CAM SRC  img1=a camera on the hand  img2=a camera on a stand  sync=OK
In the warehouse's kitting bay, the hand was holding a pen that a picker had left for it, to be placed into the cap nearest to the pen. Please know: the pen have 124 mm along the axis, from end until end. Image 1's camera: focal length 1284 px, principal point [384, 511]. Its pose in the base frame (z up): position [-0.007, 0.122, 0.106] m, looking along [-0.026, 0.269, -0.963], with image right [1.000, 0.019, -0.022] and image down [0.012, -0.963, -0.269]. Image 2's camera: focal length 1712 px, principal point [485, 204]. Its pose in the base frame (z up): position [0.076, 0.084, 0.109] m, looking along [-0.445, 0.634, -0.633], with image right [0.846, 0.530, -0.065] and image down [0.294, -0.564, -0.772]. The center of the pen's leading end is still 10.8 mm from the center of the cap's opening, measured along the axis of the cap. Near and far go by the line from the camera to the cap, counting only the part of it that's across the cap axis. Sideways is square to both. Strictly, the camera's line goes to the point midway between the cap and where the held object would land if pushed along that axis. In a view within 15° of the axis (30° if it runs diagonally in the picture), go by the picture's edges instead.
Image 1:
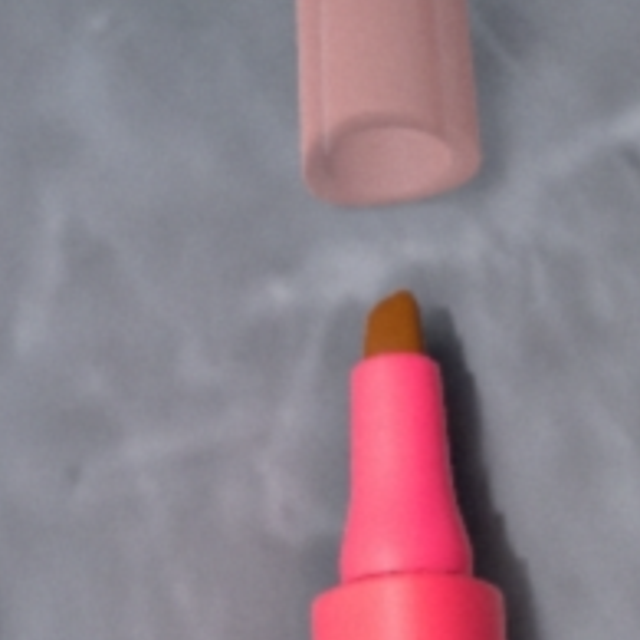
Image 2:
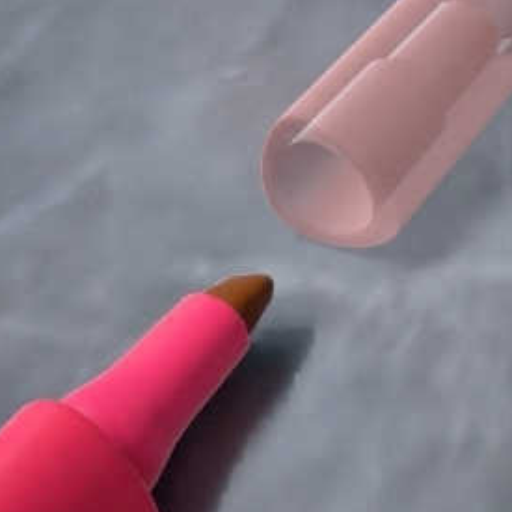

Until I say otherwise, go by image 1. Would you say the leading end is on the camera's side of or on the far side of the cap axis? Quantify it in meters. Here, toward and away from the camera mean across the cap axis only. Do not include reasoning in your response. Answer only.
Far side, 0.0021 m
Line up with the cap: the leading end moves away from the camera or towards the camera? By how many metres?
Towards, 0.0021 m
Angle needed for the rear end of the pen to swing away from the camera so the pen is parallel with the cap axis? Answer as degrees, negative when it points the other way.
1
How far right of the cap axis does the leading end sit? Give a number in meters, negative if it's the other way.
0.0001
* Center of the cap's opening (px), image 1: [387, 163]
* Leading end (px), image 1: [396, 289]
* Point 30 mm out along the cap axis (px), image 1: [408, 500]
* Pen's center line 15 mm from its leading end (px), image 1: [405, 457]
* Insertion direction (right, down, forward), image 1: [-0.05, -0.96, 0.26]
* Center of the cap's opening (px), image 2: [322, 189]
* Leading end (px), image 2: [265, 275]
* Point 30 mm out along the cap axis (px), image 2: [134, 397]
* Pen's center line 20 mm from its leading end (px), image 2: [134, 419]
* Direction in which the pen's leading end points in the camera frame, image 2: [0.47, -0.58, 0.66]
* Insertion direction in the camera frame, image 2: [0.47, -0.59, 0.66]
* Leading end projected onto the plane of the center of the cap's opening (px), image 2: [326, 207]
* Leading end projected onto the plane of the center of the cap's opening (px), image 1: [389, 176]
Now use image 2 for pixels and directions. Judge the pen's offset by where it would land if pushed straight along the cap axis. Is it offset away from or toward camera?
Away
